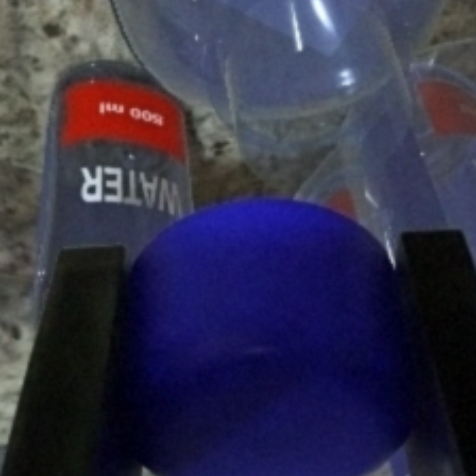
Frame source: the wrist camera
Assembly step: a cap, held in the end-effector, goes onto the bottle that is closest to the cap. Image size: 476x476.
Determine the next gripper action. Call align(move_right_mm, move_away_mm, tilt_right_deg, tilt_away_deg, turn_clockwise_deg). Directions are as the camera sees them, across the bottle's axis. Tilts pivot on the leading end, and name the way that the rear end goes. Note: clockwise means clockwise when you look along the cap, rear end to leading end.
align(11.9, 2.0, 4, 3, 0)
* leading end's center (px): (262, 298)
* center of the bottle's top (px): (322, 125)
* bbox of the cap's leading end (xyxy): [126, 196, 396, 378]
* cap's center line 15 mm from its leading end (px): (268, 405)
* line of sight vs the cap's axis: 48°
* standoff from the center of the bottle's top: 30 mm
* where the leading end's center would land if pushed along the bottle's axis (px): (236, 132)
